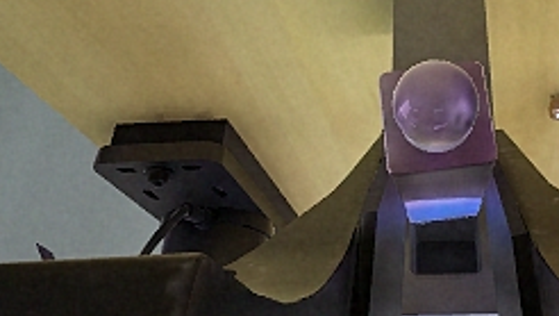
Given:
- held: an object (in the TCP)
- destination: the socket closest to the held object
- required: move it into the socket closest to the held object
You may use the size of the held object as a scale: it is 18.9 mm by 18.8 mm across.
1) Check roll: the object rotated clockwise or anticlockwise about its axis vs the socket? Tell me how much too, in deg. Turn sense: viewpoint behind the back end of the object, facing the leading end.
anticlockwise, 6.1°
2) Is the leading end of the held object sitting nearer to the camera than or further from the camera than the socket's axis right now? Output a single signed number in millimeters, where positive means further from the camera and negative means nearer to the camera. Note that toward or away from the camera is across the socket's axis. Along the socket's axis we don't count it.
10.8
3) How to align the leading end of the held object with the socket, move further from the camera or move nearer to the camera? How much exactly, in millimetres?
nearer, 10.8 mm
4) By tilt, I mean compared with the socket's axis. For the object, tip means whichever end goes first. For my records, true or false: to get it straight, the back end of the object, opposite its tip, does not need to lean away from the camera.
False
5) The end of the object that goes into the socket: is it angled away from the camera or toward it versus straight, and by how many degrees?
Away from the camera, 12.1°
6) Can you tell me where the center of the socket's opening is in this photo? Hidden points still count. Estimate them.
(445, 238)
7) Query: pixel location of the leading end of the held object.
(439, 184)
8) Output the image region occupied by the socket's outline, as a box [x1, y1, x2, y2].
[409, 203, 482, 274]
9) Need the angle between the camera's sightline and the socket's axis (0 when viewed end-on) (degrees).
17.4°
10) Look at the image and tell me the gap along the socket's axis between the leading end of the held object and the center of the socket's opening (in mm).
12.3 mm
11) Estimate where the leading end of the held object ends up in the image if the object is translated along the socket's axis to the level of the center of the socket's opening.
(440, 200)
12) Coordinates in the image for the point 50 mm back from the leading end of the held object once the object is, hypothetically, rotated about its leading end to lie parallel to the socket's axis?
(434, 92)
